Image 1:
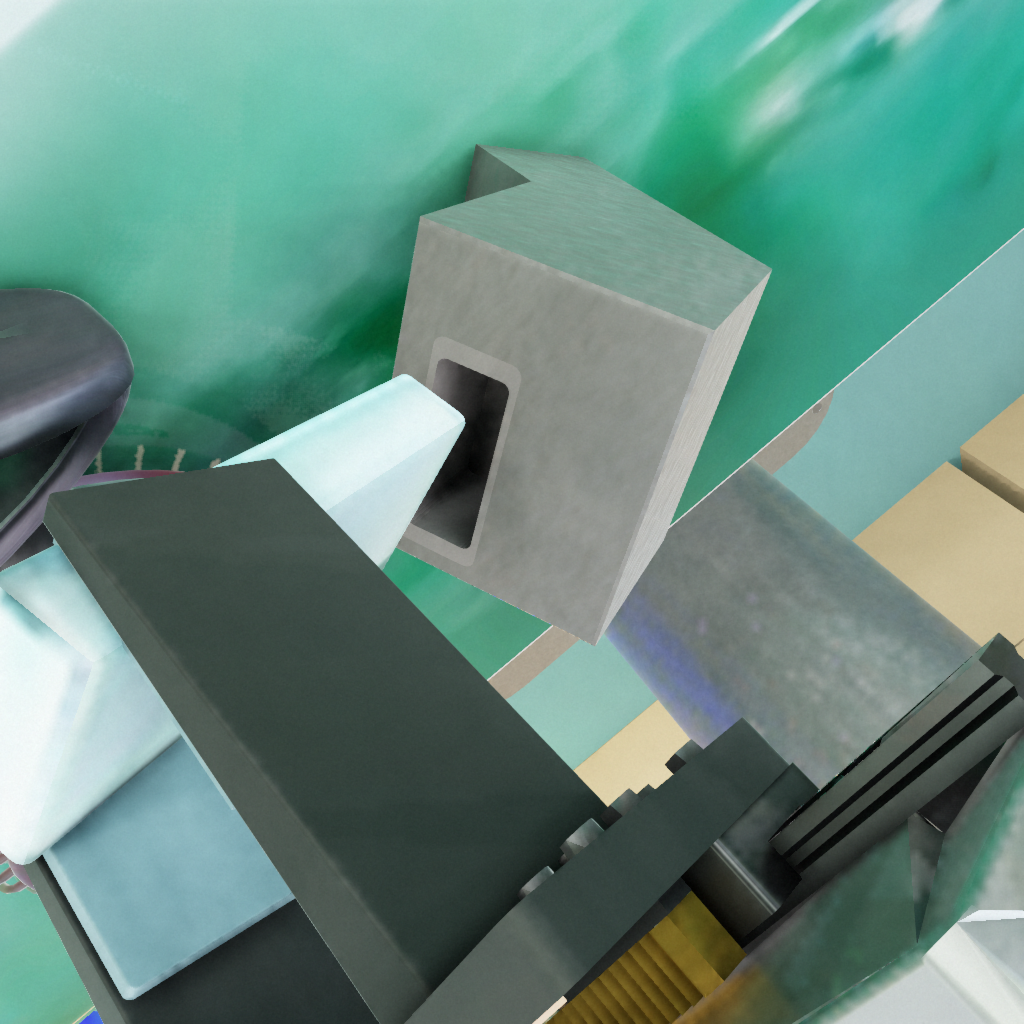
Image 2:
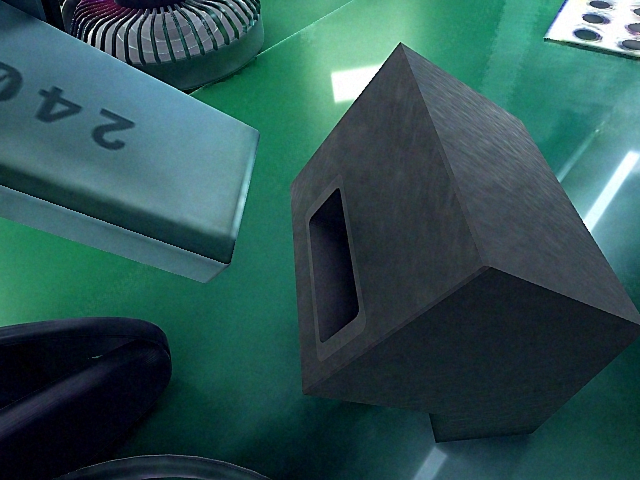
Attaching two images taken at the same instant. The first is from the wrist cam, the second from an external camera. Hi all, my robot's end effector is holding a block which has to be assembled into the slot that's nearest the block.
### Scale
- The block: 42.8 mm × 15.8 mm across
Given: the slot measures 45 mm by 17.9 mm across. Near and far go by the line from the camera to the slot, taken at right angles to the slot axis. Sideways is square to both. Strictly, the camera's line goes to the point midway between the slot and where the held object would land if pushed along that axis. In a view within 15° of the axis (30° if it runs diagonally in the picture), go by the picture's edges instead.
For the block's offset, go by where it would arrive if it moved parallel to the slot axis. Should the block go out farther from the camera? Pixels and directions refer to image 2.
No
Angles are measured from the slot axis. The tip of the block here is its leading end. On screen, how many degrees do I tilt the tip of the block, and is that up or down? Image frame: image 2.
3°, up
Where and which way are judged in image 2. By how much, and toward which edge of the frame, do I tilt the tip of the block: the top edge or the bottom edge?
3° toward the top edge
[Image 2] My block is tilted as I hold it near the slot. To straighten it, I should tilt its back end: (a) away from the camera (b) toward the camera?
b
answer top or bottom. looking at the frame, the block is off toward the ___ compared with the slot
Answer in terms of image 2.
top
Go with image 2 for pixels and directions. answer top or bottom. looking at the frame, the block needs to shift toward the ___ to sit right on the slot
bottom
